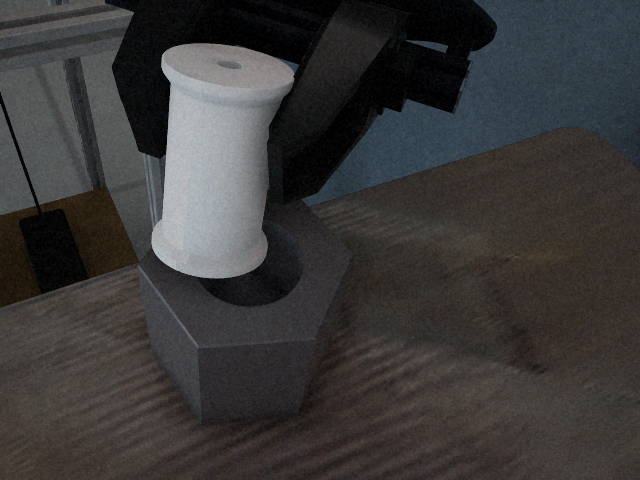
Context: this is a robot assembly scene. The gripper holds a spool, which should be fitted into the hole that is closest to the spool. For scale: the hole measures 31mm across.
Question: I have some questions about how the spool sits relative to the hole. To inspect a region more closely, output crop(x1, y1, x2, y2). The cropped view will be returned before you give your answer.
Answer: crop(60, 120, 420, 480)
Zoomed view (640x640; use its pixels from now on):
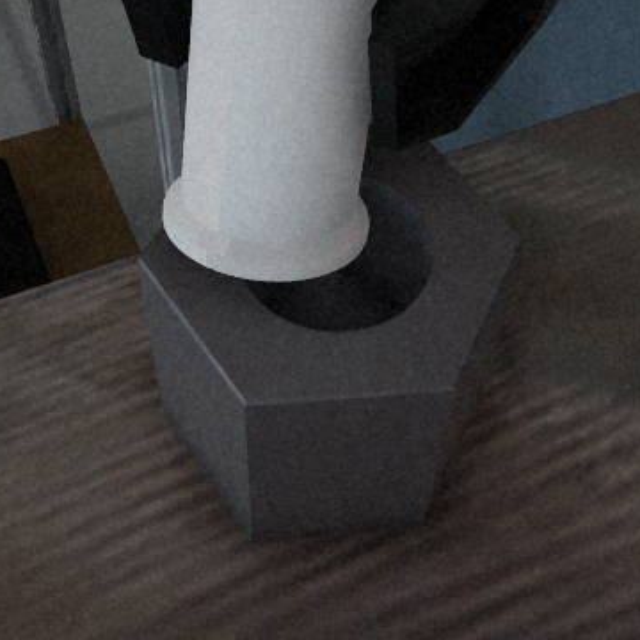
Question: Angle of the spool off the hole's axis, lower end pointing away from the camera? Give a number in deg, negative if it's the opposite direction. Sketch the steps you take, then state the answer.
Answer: If it were straight, the spool would be seen about 37° from end-on
It's seen about 57° from end-on
Its rear end leans 57 - 37 = 20° away from the camera, so its lower end points towards the camera
Answer: -20
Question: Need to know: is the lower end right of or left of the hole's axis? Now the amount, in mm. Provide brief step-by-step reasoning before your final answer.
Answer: Lower end at [266, 222], hole at [336, 248]
Gap along the axis ≈ 10.0 mm
Pushed straight in, it lands at [267, 261]
Its miss has a component of 68.6 px left
Scale that way ≈ 6.43 px/mm
Offset = 68.6 / 6.43 = 10.7 mm
Answer: left, 10.7 mm
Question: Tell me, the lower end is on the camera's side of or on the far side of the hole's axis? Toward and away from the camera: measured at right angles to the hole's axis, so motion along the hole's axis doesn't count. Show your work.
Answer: Lower end at [266, 222], hole at [336, 248]
Gap along the axis ≈ 10.0 mm
Pushed straight in, it lands at [267, 261]
Its miss has a component of 14.4 px towards the camera
Scale that way ≈ 5.18 px/mm
Offset = 14.4 / 5.18 = 2.8 mm
Answer: camera's side
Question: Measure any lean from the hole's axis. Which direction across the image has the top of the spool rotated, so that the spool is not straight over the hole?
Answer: Right
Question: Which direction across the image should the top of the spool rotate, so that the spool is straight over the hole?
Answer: Left
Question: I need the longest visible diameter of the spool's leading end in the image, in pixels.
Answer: 205 px
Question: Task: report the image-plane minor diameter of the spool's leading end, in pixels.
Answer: 111 px
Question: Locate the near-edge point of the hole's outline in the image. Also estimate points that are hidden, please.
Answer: [336, 331]
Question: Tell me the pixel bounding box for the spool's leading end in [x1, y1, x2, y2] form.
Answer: [162, 170, 367, 282]
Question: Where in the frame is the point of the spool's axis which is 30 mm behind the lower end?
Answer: [287, 38]
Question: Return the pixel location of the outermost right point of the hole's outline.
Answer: [434, 249]
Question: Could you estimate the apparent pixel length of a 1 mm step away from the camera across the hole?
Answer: 5.1
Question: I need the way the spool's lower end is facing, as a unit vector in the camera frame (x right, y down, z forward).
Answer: [-0.18, 0.84, 0.52]
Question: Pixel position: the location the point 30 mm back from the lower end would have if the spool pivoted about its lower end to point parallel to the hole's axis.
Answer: [263, 81]
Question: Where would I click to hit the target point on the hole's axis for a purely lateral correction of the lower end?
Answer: [338, 209]
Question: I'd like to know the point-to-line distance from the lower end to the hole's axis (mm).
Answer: 11.0 mm
